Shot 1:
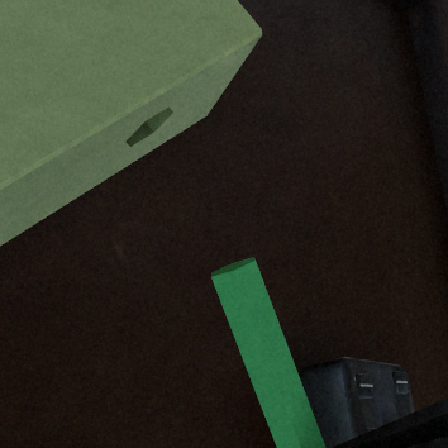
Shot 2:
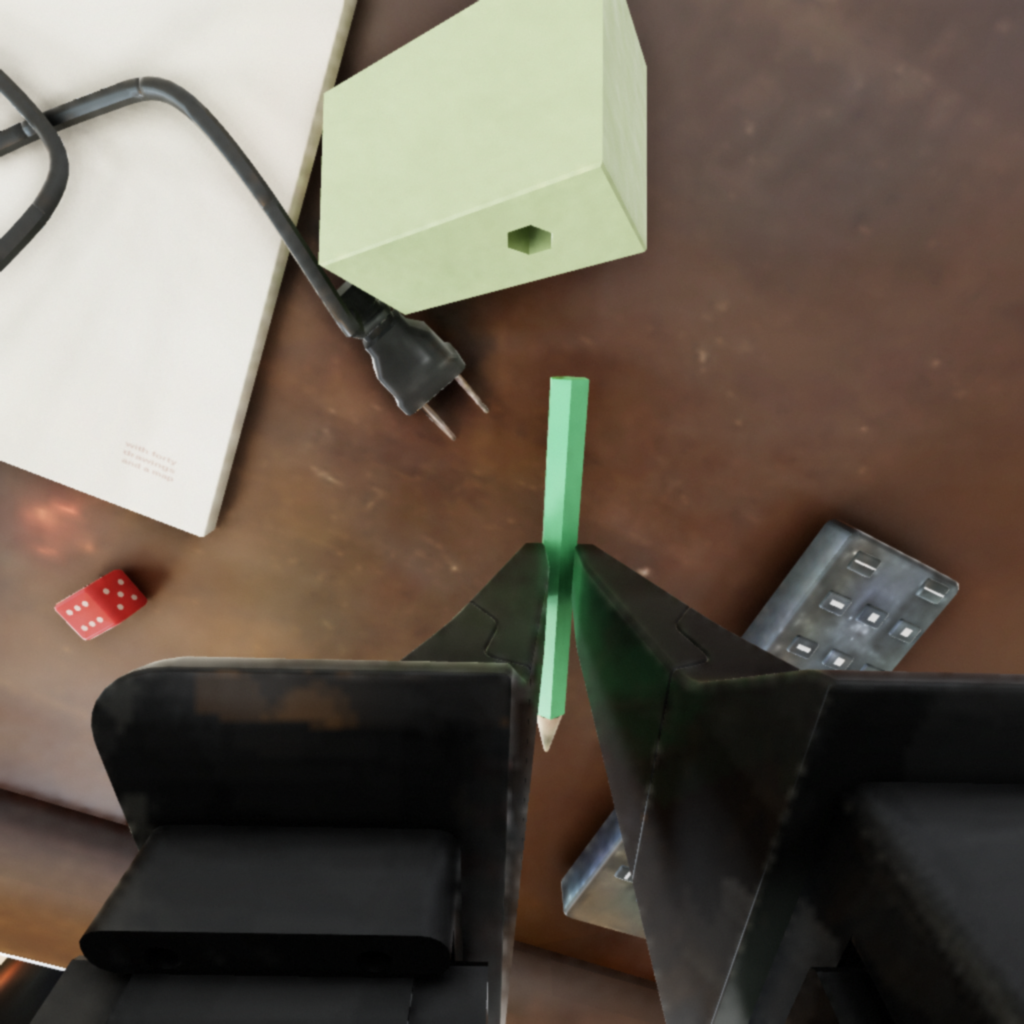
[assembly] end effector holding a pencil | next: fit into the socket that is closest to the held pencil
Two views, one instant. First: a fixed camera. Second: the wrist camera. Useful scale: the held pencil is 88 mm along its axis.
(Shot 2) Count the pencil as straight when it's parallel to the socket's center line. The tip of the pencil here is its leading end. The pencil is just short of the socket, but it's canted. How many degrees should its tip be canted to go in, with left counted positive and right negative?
+2°
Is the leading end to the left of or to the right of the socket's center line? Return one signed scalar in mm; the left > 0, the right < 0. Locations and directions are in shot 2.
-7.2
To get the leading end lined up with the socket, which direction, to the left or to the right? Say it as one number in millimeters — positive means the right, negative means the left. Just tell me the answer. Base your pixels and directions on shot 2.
-7.2
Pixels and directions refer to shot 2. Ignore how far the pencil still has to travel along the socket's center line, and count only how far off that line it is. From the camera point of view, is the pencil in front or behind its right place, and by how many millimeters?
Behind, 9.7 mm
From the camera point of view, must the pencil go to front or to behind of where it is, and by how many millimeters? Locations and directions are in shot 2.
To front, 9.7 mm
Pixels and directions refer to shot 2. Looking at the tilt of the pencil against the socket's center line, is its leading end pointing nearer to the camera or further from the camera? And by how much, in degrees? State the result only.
22° nearer
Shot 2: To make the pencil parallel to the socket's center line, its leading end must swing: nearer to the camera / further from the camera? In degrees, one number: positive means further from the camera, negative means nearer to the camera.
22
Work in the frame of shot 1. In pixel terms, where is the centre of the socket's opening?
(149, 126)
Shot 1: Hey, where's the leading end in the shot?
(232, 266)
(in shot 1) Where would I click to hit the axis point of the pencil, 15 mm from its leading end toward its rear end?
(268, 359)
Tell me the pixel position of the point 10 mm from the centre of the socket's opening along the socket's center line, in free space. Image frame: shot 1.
(198, 183)
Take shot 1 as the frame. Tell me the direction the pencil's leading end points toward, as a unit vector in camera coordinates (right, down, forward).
[-0.32, -0.93, -0.18]
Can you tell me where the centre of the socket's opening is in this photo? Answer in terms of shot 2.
(529, 240)
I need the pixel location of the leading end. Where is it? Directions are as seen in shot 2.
(569, 377)
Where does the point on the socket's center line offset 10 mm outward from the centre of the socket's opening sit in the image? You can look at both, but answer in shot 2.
(529, 297)
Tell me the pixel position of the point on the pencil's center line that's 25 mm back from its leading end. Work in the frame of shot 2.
(561, 504)
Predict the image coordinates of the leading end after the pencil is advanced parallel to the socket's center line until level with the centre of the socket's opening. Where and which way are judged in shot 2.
(570, 269)
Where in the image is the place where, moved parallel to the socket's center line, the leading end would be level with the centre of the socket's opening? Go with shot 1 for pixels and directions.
(140, 156)
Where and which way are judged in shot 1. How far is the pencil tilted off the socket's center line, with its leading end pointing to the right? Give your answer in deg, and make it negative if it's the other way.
19
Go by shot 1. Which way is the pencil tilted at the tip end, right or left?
Right
